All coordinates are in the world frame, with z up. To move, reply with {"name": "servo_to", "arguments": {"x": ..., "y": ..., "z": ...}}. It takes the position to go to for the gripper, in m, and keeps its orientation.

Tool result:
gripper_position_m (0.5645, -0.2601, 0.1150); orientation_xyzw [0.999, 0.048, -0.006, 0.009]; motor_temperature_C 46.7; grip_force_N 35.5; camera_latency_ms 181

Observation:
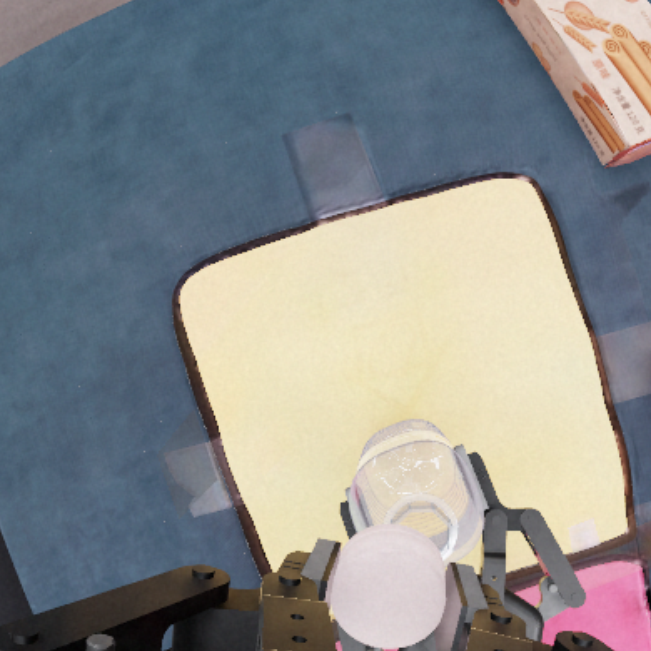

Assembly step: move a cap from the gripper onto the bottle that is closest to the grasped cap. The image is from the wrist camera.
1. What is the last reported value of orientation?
[0.999, 0.048, -0.006, 0.009]
